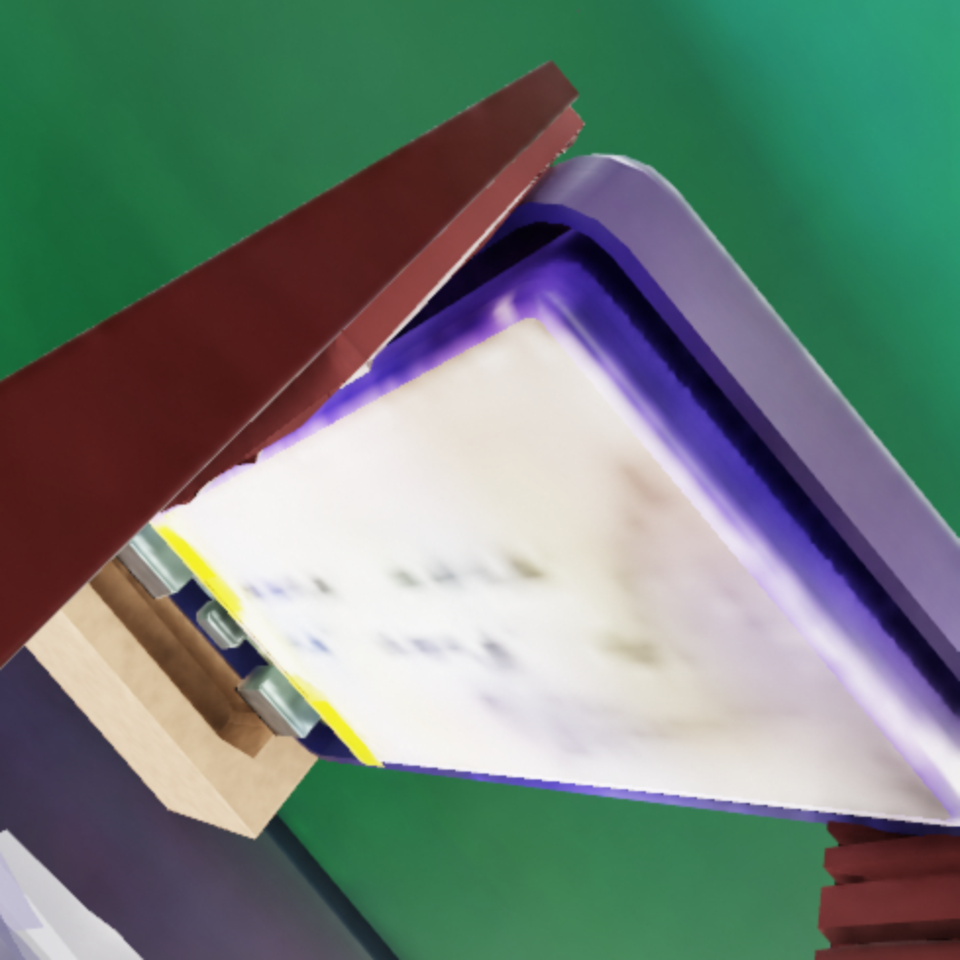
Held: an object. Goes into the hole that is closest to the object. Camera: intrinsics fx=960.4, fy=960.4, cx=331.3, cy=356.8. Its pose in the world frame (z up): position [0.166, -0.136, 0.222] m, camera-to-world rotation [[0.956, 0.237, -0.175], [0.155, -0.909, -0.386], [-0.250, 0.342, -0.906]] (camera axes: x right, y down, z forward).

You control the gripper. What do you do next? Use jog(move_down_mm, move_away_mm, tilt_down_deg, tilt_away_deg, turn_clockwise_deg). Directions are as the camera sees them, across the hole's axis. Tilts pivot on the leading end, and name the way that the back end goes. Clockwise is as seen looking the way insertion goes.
jog(0.2, 0.4, 2, 4, 0)
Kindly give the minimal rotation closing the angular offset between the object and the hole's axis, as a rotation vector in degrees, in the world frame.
[0, 3, -3]
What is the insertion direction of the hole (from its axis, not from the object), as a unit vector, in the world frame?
[-0.56, -0.63, -0.53]
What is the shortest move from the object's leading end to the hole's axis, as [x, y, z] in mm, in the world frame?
[0.4, -0.2, -0.2]
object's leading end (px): (214, 622)
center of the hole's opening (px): (171, 627)
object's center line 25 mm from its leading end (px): (264, 613)
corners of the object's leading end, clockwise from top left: (92, 530), (136, 490), (331, 710), (293, 756)
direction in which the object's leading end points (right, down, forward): [-0.44, 0.30, 0.84]
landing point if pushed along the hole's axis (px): (169, 626)
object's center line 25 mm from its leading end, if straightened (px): (273, 617)
